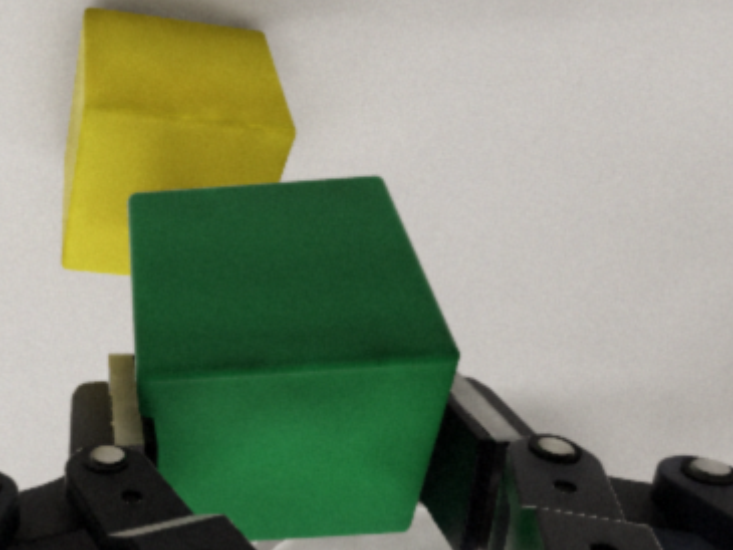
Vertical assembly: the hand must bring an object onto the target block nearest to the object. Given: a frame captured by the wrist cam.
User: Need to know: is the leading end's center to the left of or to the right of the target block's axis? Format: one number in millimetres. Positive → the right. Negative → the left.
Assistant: 15
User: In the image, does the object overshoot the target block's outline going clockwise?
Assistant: No.
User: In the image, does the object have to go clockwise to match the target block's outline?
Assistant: Yes.
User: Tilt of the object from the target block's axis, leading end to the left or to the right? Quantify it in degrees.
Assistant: 0.2° right
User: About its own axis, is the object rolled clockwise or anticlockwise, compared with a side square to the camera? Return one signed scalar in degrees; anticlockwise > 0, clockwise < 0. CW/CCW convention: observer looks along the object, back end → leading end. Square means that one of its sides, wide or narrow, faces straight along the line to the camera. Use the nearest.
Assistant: -10.6
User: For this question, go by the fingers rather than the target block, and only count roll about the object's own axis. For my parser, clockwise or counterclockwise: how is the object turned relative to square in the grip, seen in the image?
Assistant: counterclockwise
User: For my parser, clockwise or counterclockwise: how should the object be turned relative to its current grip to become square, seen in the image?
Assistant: clockwise
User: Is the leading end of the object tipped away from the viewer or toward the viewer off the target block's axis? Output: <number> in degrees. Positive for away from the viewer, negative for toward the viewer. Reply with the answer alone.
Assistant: 1.4
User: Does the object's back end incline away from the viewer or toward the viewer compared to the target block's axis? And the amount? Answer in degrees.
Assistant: 1.4° toward
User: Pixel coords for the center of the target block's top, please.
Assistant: (172, 206)
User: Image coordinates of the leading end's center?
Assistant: (250, 277)
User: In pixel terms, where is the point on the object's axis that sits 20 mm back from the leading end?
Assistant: (263, 342)
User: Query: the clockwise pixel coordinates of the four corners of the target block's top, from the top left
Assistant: (84, 104), (299, 131), (243, 290), (60, 272)
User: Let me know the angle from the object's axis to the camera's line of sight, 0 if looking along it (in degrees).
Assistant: 41.5
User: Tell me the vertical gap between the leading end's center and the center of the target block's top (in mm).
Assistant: 30
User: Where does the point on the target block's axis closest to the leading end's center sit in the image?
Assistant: (182, 290)
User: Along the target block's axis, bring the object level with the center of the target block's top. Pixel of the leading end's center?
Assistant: (232, 193)
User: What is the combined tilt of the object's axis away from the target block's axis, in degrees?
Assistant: 1.5
